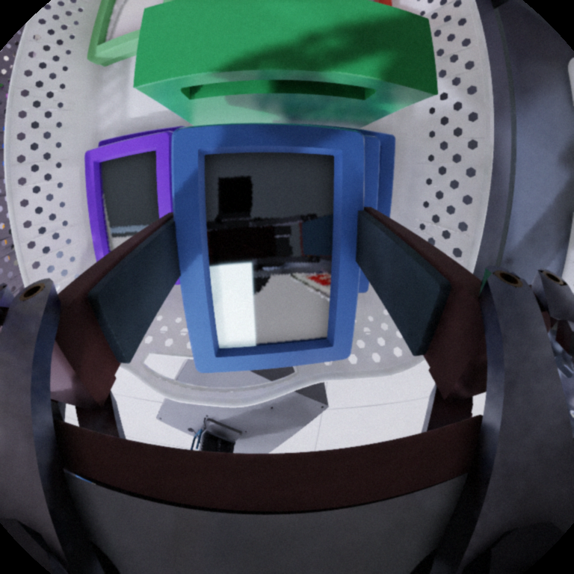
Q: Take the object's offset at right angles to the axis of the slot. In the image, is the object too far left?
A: Yes
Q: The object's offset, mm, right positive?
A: -3.3 mm
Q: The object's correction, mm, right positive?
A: 3.3 mm
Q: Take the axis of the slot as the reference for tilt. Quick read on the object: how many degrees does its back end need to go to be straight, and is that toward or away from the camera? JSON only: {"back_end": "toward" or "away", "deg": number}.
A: {"back_end": "away", "deg": 4}
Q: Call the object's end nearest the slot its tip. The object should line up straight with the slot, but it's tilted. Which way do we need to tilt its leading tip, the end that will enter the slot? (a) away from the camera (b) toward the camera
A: b
